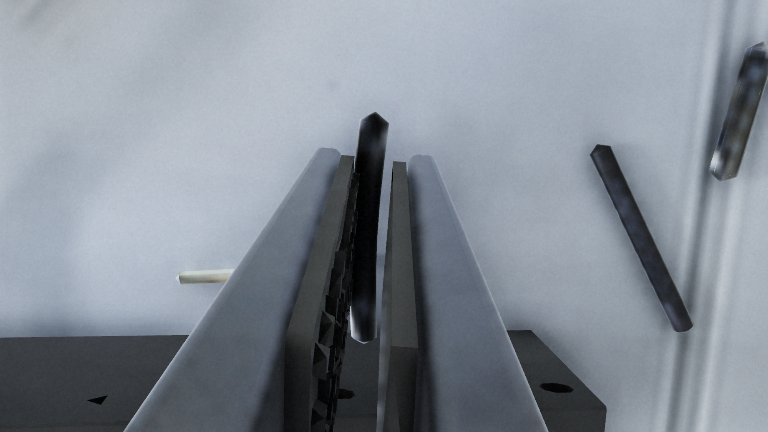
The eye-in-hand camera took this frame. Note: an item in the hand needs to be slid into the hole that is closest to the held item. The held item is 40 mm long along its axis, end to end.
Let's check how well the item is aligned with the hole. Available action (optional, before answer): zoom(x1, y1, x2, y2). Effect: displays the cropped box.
zoom(210, 132, 510, 432)
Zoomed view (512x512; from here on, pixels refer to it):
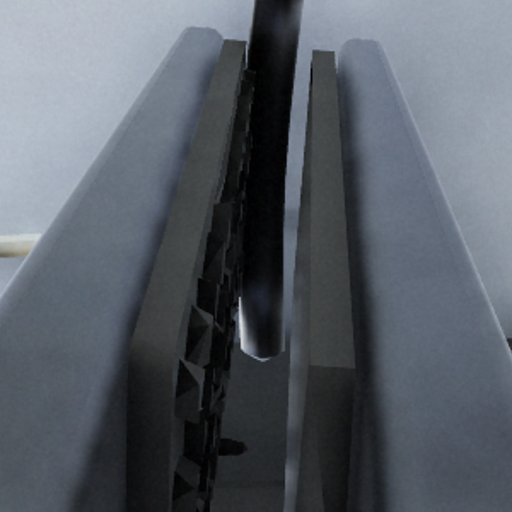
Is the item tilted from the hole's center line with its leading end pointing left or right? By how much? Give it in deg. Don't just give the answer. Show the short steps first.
Leading end at (261, 361)
30 mm back along its center line: (274, 74)
If it were straight, that would be at (269, 64)
The difference has a component of 4.1 px right
At about 10.75 px/mm, that's 4.1 / 10.75 = 0.4 mm
Its back end leans asin(0.4 / 30) = 1° that way, so its leading end points left
Final answer: 1° left
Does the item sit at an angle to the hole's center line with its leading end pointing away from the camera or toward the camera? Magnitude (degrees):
10° away
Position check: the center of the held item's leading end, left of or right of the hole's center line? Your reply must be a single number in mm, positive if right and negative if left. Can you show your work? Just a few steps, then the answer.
Leading end at (261, 361), hole at (218, 446)
Gap along the axis ≈ 9.2 mm
Pushed straight in, it lands at (259, 446)
Its miss has a component of 40.2 px right
Scale that way ≈ 9.8 px/mm
Offset = 40.2 / 9.8 = 4.1 mm
Final answer: 4.1
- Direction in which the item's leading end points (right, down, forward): [-0.05, 0.94, 0.34]
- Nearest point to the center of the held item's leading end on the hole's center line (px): (220, 361)
